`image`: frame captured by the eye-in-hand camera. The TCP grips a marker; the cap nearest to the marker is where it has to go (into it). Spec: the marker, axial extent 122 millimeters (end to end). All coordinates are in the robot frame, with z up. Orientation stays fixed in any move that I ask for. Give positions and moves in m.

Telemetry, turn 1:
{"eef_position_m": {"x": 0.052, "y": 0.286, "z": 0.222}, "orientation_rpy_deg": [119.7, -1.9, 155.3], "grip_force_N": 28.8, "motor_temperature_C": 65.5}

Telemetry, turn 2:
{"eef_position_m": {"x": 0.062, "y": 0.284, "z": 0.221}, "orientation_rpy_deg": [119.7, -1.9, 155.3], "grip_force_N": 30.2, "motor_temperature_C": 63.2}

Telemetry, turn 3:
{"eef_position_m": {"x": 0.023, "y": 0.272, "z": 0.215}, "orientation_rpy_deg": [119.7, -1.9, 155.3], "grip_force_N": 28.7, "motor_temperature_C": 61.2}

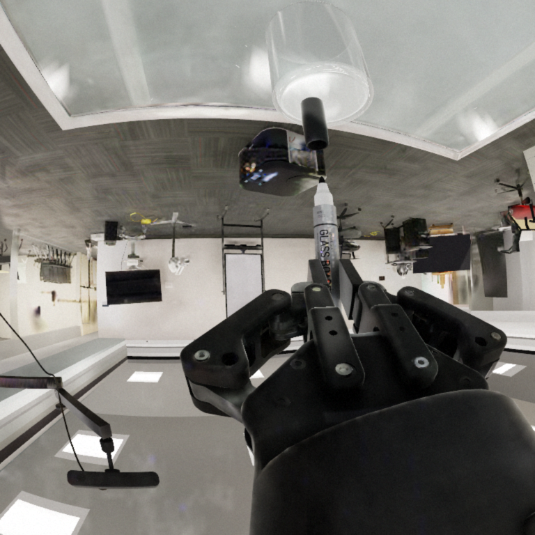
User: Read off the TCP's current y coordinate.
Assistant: 0.272 m
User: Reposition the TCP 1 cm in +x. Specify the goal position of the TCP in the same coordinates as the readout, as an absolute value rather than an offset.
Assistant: {"x": 0.033, "y": 0.272, "z": 0.215}
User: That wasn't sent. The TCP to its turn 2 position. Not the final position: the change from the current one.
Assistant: {"x": 0.039, "y": 0.012, "z": 0.006}
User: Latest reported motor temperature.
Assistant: 61.2 C
